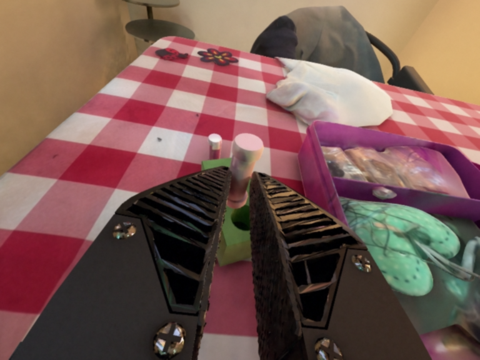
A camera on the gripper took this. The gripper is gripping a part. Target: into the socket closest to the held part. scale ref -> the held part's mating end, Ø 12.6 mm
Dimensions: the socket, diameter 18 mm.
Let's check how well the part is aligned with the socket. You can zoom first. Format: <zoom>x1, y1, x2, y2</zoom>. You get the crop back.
<zoom>160, 160, 290, 290</zoom>
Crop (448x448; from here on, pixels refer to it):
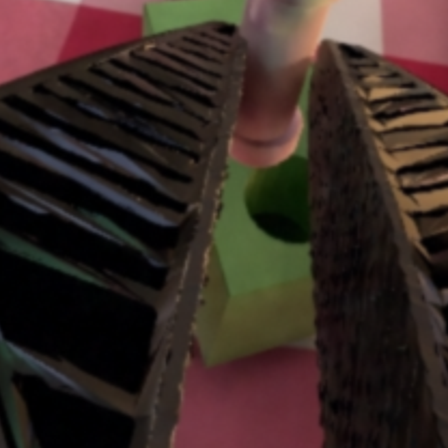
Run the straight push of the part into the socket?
No. Swing the part's top 3° toward the camera, pivoting on its leading end. Shift the part 9.1 mm right and 3.3 mm away from the camera. Then slide it straight in.
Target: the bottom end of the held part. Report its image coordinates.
(257, 138)
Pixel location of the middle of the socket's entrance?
(293, 197)
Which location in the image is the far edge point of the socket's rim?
(306, 157)
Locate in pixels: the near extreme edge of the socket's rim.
(279, 241)
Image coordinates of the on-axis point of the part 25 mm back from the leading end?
(286, 25)
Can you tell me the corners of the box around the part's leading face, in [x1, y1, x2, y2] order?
[217, 107, 296, 171]
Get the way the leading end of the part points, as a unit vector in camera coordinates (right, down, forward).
[-0.17, 0.67, 0.73]
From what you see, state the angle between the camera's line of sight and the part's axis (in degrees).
37°
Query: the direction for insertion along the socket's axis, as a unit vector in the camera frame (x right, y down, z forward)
[-0.18, 0.62, 0.76]
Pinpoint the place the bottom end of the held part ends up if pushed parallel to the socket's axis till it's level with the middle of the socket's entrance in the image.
(240, 195)
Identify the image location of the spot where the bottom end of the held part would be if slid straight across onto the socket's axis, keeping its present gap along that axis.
(316, 141)
